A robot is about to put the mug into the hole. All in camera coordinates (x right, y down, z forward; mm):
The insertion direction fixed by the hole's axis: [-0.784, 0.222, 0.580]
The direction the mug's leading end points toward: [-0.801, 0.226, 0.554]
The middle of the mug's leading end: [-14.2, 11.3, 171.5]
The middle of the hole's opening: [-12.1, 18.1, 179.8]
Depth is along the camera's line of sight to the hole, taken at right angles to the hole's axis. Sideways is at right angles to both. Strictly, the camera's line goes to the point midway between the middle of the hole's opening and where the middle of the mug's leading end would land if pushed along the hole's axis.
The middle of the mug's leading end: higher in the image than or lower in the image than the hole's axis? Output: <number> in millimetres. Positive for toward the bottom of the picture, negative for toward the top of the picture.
-7

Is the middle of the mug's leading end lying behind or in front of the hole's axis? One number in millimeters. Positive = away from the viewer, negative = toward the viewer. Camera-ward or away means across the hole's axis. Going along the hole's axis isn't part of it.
-7

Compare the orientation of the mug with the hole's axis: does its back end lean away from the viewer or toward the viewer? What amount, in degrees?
2 degrees away
